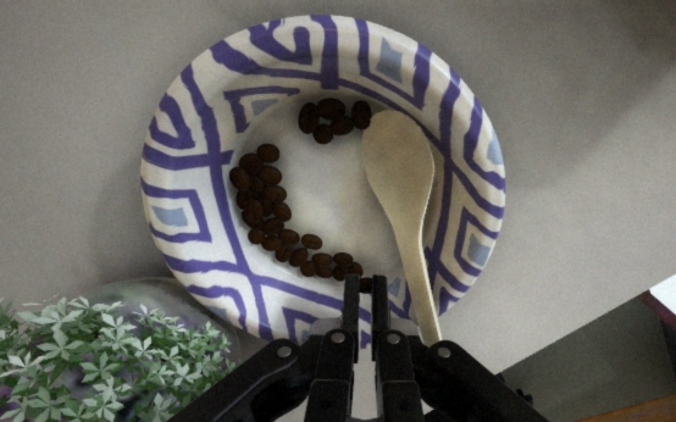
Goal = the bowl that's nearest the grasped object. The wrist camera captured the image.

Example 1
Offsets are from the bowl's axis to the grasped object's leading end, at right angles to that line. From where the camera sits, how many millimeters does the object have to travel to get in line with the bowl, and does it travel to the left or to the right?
11 mm, to the left
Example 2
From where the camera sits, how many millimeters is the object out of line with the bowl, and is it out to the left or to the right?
11 mm, to the right
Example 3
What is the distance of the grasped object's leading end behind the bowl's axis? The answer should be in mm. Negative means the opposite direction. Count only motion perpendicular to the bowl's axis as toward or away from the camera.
26
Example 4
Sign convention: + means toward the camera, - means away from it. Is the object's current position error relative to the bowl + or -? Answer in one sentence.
The error is -.
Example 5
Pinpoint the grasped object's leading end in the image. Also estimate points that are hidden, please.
(366, 282)
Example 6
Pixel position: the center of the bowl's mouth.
(337, 235)
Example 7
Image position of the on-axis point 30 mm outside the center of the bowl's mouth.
(338, 275)
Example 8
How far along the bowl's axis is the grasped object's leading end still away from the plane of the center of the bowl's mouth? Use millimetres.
0 mm
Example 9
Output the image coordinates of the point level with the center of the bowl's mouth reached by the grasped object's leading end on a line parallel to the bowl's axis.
(366, 282)
